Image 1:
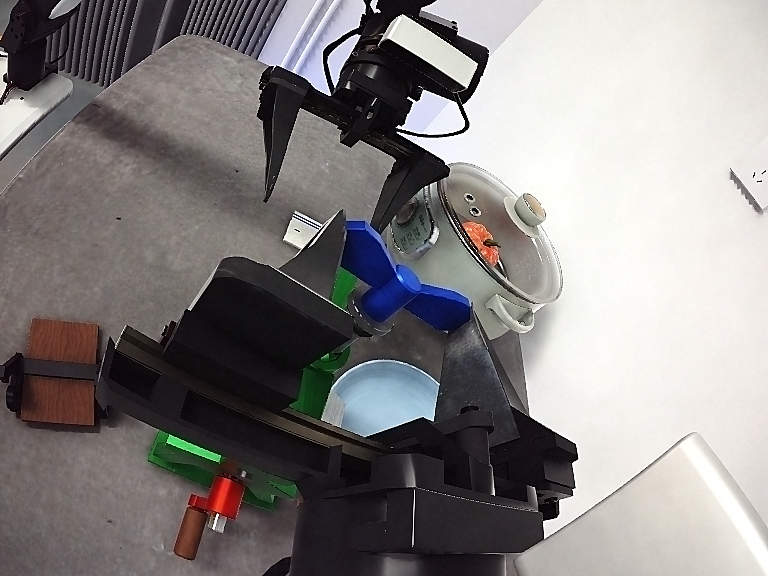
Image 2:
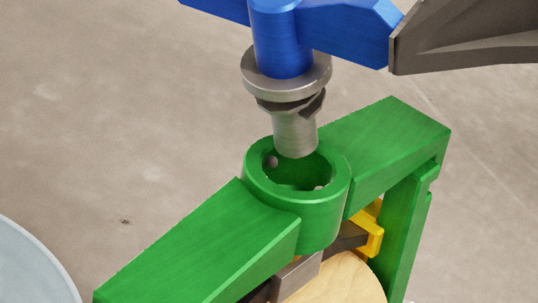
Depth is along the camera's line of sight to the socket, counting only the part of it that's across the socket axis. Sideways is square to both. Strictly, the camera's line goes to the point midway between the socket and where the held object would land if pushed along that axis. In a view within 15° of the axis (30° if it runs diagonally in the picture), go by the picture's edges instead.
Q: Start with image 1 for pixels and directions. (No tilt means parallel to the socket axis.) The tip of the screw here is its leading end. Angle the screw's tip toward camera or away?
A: away

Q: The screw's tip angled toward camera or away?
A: toward

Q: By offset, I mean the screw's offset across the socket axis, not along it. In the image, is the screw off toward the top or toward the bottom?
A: Bottom
